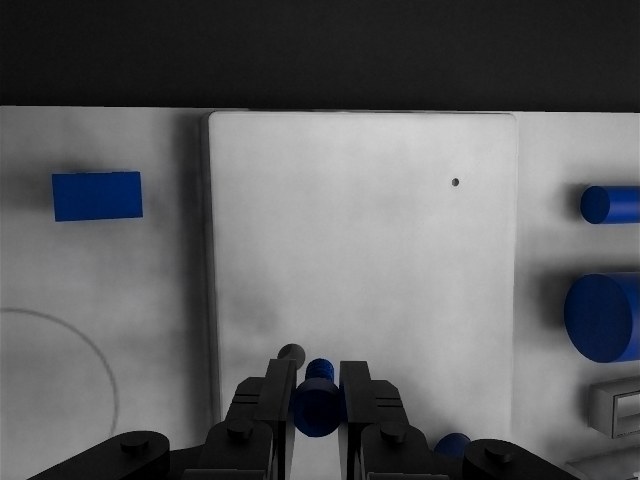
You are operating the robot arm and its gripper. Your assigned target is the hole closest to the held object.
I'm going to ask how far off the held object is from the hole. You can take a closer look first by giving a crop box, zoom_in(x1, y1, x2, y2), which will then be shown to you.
zoom_in(260, 300, 430, 470)
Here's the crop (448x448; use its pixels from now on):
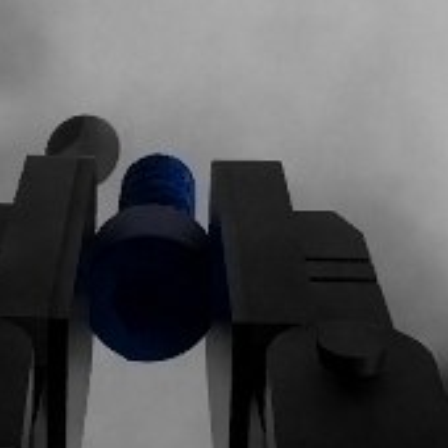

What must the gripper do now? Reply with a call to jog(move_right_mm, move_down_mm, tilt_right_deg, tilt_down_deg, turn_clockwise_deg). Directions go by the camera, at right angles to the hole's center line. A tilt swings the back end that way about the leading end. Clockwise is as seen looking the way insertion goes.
jog(-4.3, -0.1, 22, -2, 0)
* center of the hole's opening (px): [82, 152]
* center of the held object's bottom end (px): [158, 188]
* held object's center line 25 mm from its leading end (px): [150, 286]
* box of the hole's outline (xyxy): [46, 115, 118, 189]
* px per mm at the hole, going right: 8.1
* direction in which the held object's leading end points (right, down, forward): [0.03, -0.16, 0.99]
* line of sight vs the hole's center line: 25°
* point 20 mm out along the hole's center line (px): [138, 208]
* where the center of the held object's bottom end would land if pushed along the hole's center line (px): [117, 150]
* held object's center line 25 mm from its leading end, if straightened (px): [246, 271]
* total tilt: 22°
